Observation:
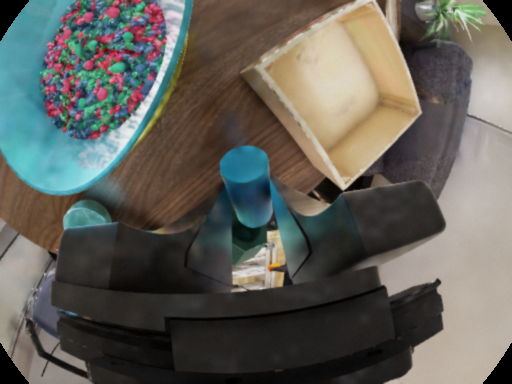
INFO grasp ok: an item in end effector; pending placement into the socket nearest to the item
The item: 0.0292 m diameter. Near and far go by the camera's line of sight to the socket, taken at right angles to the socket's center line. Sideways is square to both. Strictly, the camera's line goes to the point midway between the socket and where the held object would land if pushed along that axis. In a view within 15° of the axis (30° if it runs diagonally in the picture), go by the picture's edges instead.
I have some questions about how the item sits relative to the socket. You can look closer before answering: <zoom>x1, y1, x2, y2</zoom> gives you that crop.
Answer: <zoom>180, 130, 330, 280</zoom>
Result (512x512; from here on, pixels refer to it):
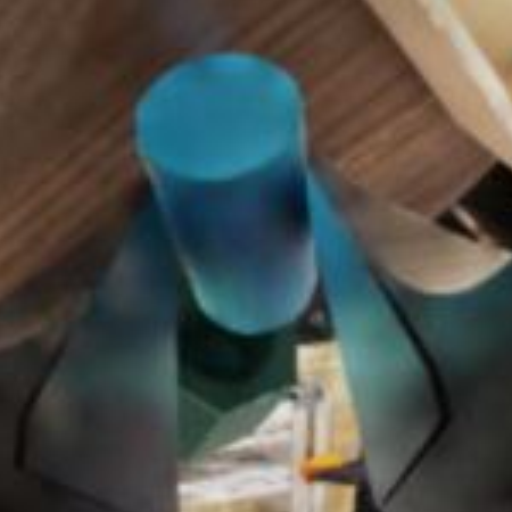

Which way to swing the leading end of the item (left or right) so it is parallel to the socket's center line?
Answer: left

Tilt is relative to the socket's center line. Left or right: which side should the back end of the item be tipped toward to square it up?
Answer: Right

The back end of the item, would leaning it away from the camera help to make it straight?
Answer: Yes

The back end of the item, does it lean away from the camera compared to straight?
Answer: No
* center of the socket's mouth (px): (223, 332)
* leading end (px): (255, 279)
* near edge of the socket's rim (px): (198, 374)
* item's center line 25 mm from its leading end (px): (242, 222)
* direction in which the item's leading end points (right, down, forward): [0.10, 0.56, 0.82]
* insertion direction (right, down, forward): [-0.30, 0.59, 0.75]
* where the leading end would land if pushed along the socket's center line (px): (223, 334)
